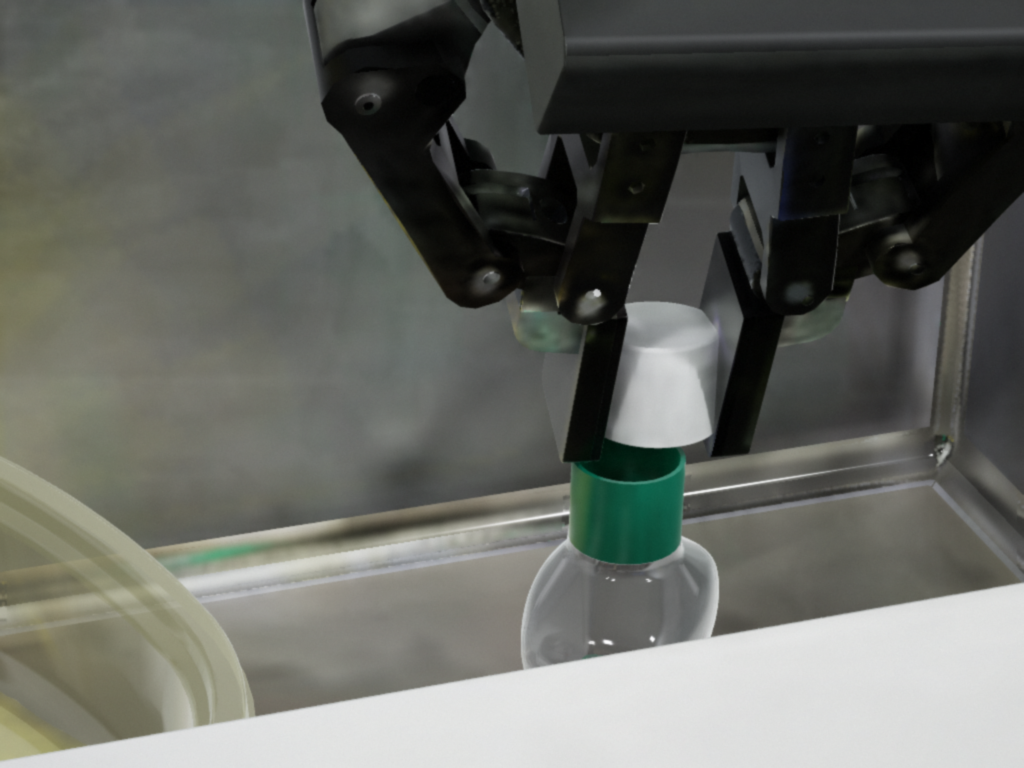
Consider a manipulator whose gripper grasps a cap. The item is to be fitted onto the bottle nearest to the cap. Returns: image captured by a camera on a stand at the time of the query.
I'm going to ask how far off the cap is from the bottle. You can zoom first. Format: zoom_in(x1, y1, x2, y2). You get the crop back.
zoom_in(520, 280, 780, 540)
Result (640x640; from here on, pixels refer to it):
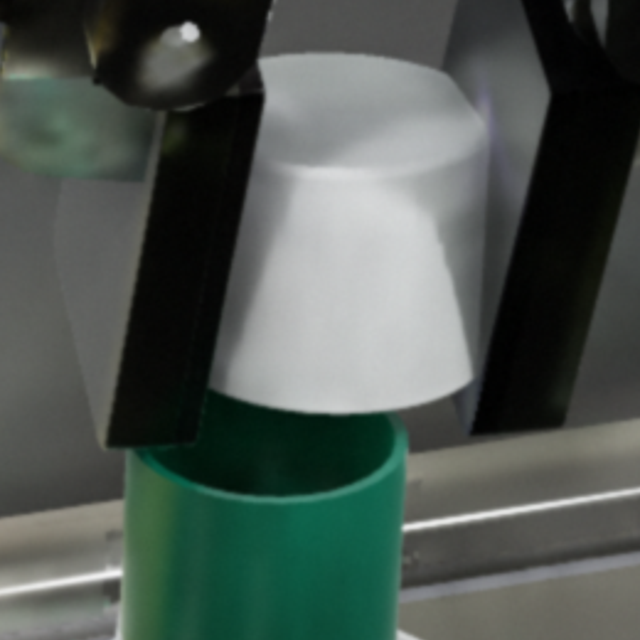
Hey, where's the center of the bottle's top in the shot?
(267, 433)
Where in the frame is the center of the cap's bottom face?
(328, 349)
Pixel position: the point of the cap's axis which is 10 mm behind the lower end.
(332, 221)
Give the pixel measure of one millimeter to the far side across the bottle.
6.8
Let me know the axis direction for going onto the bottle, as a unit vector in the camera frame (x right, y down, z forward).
[-0.03, 0.88, 0.47]
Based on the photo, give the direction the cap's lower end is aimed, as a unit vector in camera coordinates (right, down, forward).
[-0.02, 0.92, 0.40]
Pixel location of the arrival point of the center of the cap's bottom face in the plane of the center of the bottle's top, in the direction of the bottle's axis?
(325, 402)
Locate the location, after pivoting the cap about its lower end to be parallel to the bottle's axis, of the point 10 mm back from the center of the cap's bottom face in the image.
(334, 226)
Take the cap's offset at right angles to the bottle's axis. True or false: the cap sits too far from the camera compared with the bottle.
True
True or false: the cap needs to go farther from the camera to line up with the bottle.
False
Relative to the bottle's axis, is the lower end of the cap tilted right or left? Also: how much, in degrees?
1° right
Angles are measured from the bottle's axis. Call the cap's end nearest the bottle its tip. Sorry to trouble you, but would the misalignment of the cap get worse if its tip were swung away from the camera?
No
